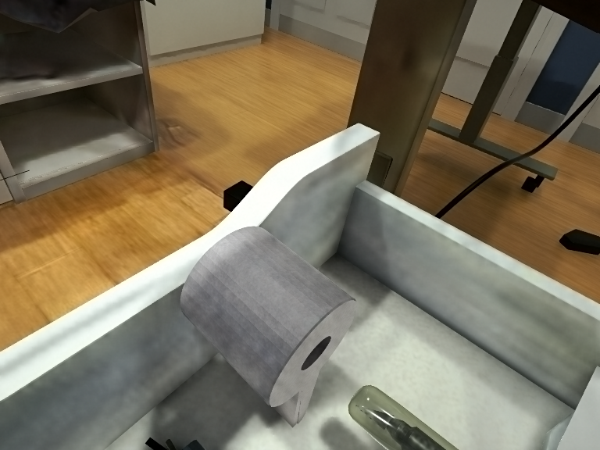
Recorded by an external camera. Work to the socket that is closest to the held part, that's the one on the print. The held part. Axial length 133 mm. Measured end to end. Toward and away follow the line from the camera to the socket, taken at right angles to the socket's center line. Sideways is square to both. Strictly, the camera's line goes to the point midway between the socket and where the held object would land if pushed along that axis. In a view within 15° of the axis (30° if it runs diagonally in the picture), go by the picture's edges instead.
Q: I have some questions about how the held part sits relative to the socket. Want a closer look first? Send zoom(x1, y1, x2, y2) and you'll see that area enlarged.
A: zoom(270, 250, 470, 450)
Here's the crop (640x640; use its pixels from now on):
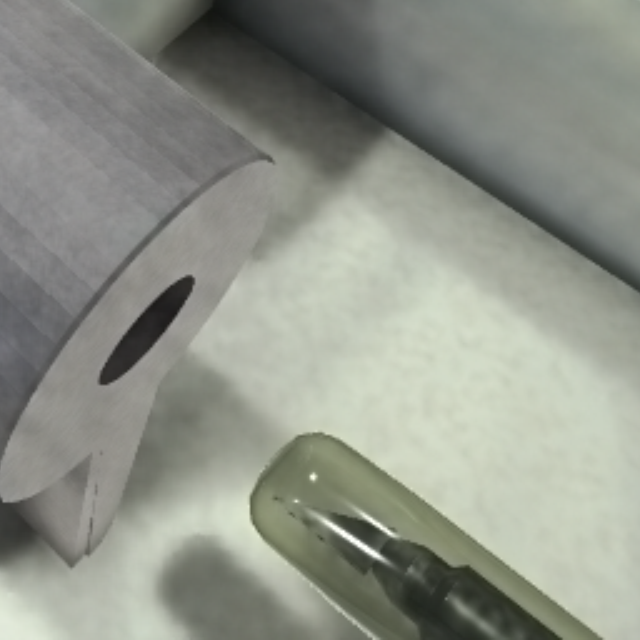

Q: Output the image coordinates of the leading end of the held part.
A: [271, 463]

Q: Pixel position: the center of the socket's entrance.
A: [148, 329]

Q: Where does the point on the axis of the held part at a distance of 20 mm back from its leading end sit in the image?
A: [451, 609]

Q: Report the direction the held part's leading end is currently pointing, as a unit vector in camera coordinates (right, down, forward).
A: [-0.73, -0.42, 0.53]

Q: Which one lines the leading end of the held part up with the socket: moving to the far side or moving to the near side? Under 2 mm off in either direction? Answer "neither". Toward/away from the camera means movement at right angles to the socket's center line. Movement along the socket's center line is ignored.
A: far side

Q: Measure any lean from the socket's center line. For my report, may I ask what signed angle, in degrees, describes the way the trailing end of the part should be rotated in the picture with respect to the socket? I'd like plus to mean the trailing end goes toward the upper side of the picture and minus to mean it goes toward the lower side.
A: -3.4°

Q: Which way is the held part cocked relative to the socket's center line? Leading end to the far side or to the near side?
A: far side

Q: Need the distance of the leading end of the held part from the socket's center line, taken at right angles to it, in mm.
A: 4.9 mm
